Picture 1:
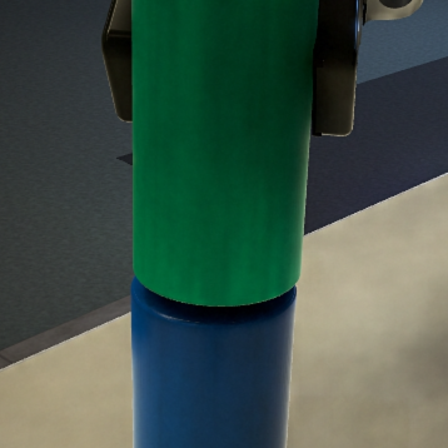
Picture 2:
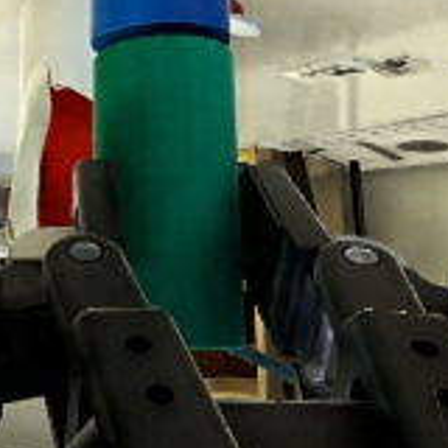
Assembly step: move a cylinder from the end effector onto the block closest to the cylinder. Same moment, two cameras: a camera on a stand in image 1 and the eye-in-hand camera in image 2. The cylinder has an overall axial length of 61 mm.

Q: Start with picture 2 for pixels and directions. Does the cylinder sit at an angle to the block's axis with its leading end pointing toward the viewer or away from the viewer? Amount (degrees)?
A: 3 degrees away
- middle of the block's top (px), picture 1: (215, 283)
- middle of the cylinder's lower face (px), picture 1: (218, 270)
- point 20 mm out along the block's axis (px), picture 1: (217, 181)
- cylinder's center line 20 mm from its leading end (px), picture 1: (221, 165)
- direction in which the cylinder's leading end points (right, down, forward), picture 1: [-0.10, 0.90, 0.42]
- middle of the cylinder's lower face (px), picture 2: (162, 59)
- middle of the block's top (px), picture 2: (159, 45)
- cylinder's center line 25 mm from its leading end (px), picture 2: (165, 173)
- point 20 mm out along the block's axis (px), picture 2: (161, 137)
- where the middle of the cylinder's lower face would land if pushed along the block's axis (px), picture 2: (162, 46)
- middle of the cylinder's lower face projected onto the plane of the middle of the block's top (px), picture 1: (217, 284)
